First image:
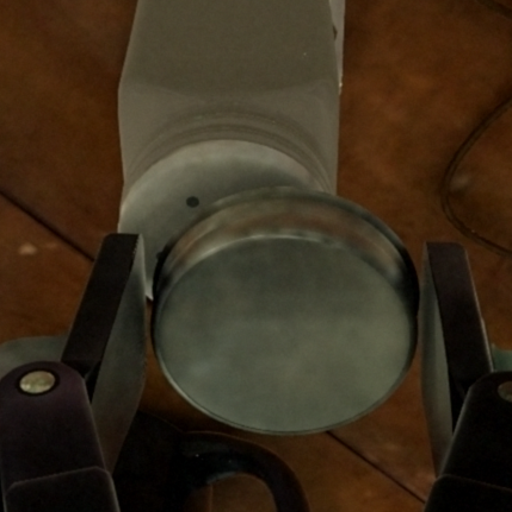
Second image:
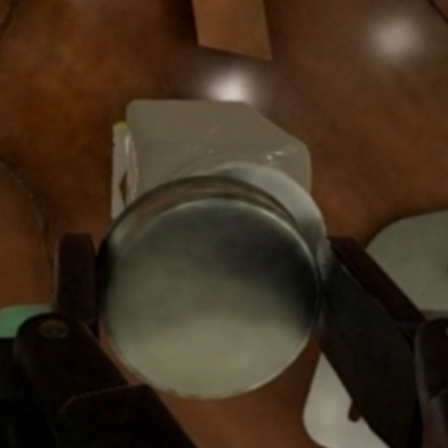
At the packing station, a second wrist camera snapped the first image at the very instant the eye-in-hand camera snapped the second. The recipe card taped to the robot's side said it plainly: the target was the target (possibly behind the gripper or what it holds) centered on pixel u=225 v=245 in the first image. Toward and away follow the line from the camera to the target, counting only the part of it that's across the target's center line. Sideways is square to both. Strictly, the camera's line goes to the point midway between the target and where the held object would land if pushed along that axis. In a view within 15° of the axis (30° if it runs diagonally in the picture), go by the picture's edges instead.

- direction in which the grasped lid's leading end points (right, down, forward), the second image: [0.01, -0.27, 0.96]
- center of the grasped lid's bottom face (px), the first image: (285, 296)
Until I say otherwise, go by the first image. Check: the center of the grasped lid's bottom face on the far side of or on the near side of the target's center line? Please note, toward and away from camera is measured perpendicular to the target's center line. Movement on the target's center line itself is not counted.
near side
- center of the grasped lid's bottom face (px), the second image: (201, 279)
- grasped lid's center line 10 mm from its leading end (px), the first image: (283, 335)
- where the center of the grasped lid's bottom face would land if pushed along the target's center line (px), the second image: (190, 255)
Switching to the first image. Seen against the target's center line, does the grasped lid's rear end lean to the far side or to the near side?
near side
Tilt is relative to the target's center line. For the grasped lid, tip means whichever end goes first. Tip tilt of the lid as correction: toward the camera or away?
As correction, the tip should be tilted 2° toward the camera.
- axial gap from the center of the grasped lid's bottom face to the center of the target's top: 15 mm
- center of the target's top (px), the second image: (239, 251)
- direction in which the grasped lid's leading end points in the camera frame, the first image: [0.04, -0.52, 0.85]
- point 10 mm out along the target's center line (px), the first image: (223, 281)
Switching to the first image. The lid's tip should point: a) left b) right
a
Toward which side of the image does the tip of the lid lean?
Right
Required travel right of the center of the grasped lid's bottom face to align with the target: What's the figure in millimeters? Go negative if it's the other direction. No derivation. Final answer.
-11
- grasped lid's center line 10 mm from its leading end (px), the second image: (210, 299)
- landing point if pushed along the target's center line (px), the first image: (284, 240)
